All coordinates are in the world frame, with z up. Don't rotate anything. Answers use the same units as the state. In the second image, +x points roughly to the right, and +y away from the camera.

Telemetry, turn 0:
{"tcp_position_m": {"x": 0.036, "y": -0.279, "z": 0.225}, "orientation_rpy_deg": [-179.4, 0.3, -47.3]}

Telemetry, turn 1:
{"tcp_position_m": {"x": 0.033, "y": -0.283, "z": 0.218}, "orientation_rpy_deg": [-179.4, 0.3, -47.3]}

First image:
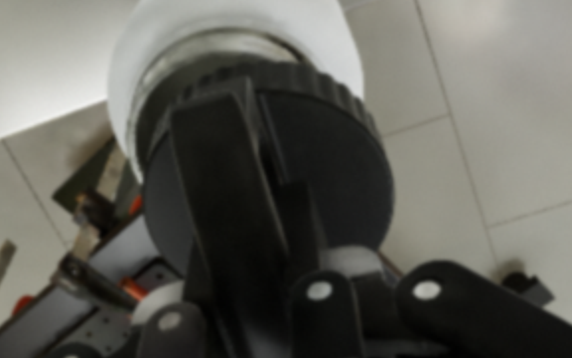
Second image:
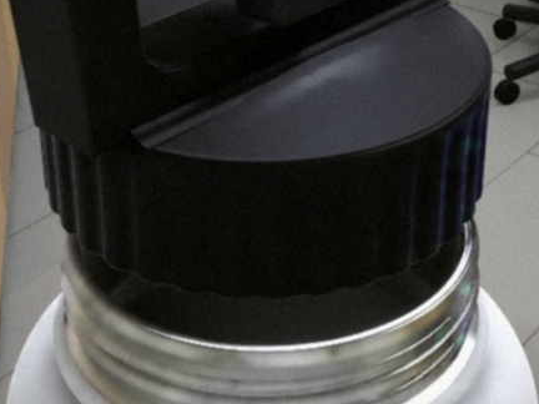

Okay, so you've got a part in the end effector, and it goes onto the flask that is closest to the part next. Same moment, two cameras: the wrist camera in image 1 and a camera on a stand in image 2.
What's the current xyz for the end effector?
{"x": 0.033, "y": -0.283, "z": 0.218}
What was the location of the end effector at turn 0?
{"x": 0.036, "y": -0.279, "z": 0.225}
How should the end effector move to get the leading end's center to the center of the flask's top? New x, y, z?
{"x": 0.033, "y": -0.295, "z": 0.216}
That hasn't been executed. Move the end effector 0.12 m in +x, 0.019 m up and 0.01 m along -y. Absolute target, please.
{"x": 0.153, "y": -0.293, "z": 0.237}
